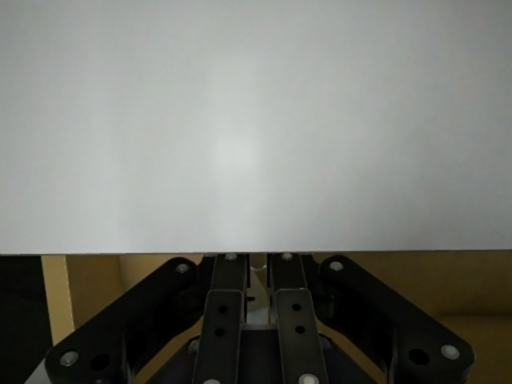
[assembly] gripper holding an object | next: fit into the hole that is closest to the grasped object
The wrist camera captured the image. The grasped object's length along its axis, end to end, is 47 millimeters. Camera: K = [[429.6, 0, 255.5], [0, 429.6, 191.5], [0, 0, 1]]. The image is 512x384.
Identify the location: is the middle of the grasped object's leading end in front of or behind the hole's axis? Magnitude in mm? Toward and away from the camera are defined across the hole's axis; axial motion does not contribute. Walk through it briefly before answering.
Leading end at (257, 271), hole at (240, 299)
Gap along the axis ≈ 21.7 mm
Pushed straight in, it lands at (257, 309)
Its miss has a component of 10.2 px toward the viewer
Scale that way ≈ 0.91 px/mm
Offset = 10.2 / 0.91 = 11.2 mm
So: 11.2 mm in front
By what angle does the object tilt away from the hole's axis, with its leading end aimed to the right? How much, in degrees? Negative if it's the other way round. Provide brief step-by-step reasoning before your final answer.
Leading end at (257, 271)
10 mm back along its center line: (257, 254)
If it were straight, that would be at (257, 252)
The difference has a component of 0.0 px to the left
At about 1.97 px/mm, that's 0.0 / 1.97 = 0.0 mm
Its tail end leans asin(0.0 / 10) = 0° that way
So: 0
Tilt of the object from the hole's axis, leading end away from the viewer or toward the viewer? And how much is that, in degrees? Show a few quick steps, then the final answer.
Leading end at (257, 271)
10 mm back along its center line: (257, 254)
If it were straight, that would be at (257, 252)
The difference has a component of 1.1 px toward the viewer
At about 0.74 px/mm, that's 1.1 / 0.74 = 1.5 mm
Its tail end leans asin(1.5 / 10) = 9° that way, so its leading end points away from the viewer
So: 9° away
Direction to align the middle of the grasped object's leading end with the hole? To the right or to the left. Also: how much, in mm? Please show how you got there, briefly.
Leading end at (257, 271), hole at (240, 299)
Gap along the axis ≈ 21.7 mm
Pushed straight in, it lands at (257, 309)
Its miss has a component of 17.2 px to the right
Scale that way ≈ 1.86 px/mm
Offset = 17.2 / 1.86 = 9.2 mm
So: 9.2 mm left
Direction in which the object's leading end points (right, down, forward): [0.00, 0.93, 0.38]
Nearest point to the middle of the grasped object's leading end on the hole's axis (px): (240, 262)
